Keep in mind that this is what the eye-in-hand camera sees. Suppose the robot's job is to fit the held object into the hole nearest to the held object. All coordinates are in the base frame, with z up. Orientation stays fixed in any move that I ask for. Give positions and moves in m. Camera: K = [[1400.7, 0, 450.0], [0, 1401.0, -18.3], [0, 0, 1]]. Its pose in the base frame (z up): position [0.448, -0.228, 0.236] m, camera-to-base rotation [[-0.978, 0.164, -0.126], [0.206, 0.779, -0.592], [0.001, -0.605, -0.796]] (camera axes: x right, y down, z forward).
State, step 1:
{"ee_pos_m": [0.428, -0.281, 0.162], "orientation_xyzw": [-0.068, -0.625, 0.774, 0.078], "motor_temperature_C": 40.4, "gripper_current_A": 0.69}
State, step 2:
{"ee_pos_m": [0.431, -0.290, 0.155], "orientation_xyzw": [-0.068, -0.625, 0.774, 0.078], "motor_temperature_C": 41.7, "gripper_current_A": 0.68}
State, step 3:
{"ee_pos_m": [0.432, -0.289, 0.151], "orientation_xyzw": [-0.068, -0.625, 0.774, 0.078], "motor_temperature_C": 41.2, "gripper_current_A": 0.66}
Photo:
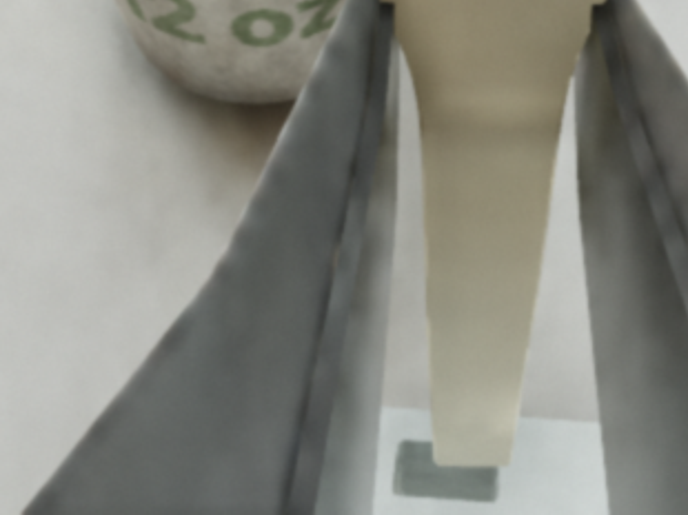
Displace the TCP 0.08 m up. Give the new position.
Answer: [0.432, -0.289, 0.231]

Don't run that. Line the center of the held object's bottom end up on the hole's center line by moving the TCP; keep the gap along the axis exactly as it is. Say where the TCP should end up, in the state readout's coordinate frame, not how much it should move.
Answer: [0.434, -0.294, 0.151]
